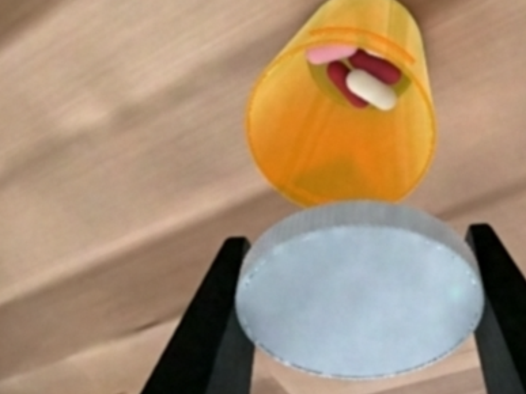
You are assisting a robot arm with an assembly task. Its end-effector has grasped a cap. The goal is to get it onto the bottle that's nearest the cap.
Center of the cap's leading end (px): (359, 289)
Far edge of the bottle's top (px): (327, 216)
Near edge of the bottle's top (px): (354, 40)
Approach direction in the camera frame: [0.08, -0.54, 0.83]
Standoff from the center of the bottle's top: 24 mm
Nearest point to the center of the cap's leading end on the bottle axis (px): (322, 198)
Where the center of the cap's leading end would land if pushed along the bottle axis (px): (368, 218)

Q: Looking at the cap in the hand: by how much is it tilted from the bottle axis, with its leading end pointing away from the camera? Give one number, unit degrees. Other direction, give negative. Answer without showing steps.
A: -6

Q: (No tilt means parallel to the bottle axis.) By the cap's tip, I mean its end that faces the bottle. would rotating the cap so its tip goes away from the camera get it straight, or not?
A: yes

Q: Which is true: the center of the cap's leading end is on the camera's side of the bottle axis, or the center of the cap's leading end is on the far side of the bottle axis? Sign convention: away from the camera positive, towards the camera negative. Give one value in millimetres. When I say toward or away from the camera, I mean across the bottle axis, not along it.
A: 19

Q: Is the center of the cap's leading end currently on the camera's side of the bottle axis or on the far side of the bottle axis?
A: Far side
